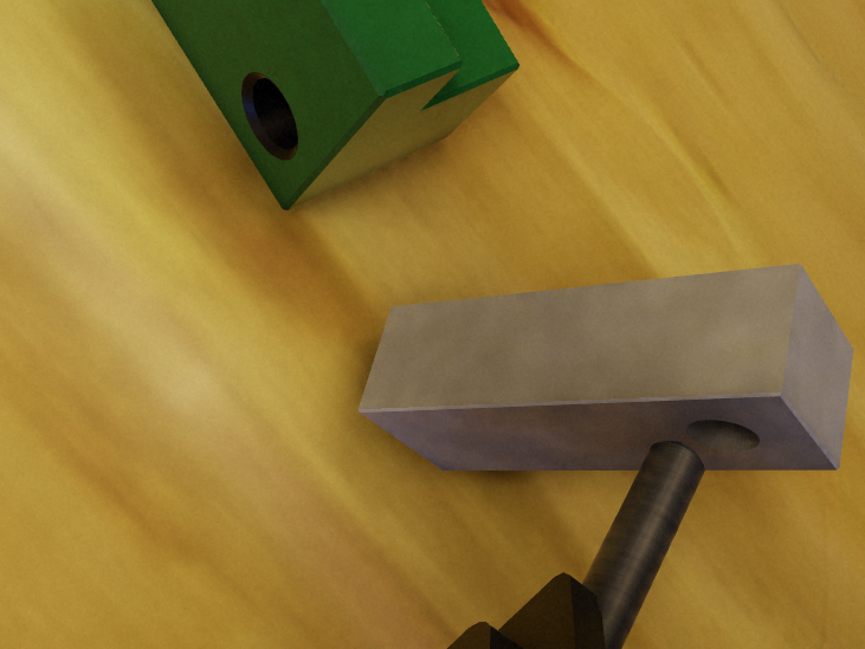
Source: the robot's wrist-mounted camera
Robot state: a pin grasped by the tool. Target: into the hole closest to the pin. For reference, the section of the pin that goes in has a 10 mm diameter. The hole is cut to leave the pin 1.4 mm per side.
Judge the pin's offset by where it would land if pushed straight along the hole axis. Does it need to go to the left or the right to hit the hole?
right
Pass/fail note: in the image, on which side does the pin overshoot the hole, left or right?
Left
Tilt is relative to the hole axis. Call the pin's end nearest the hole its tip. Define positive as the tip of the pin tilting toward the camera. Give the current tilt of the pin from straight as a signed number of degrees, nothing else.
-9
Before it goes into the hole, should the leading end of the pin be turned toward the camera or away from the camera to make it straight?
toward
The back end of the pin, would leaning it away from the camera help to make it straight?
Yes
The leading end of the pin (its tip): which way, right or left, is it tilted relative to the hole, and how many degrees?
Right, 13°
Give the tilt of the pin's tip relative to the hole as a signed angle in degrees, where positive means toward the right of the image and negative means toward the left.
+13°
